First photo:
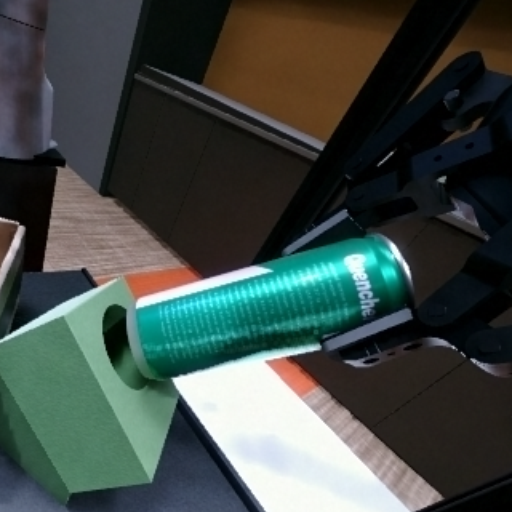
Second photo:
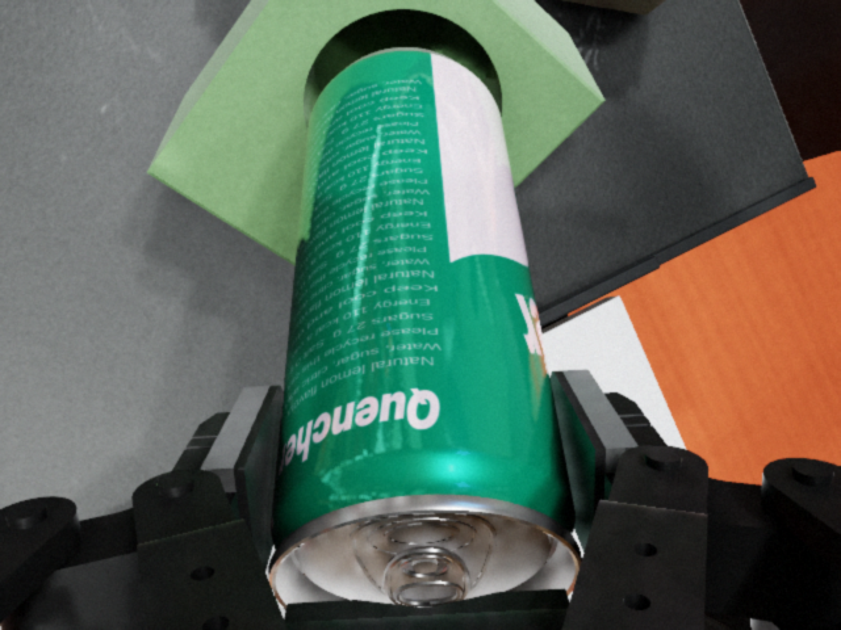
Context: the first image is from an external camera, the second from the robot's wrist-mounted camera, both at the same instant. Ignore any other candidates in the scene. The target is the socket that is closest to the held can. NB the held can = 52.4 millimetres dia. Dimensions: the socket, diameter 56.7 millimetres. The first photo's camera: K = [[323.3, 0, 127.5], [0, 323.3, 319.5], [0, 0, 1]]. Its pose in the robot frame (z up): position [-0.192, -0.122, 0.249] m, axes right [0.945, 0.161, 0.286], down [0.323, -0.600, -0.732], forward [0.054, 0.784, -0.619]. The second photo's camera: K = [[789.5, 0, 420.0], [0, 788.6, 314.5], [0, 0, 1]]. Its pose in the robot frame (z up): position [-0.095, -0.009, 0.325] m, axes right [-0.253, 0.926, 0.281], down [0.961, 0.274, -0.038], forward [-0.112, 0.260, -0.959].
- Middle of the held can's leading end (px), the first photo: [139, 341]
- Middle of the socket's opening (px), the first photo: [128, 345]
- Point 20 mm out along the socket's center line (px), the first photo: [156, 336]
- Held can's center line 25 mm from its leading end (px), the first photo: [178, 332]
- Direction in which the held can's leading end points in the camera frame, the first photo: [-0.92, 0.24, 0.29]
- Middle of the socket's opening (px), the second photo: [403, 110]
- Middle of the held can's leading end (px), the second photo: [404, 122]
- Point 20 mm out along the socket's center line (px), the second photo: [404, 141]
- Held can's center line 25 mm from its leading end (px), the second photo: [407, 179]
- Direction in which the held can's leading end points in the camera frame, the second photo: [-0.04, -0.74, 0.67]
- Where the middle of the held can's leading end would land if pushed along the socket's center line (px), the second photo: [404, 109]
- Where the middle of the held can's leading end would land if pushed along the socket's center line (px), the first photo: [128, 345]
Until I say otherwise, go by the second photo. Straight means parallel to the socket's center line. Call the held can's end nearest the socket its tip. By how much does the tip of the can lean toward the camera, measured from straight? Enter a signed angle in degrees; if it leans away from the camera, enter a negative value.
10°
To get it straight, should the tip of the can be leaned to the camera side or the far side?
Lean it 10° to the far side.
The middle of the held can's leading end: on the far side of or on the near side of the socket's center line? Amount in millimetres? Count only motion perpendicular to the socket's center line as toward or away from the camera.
0.3 mm to the near side
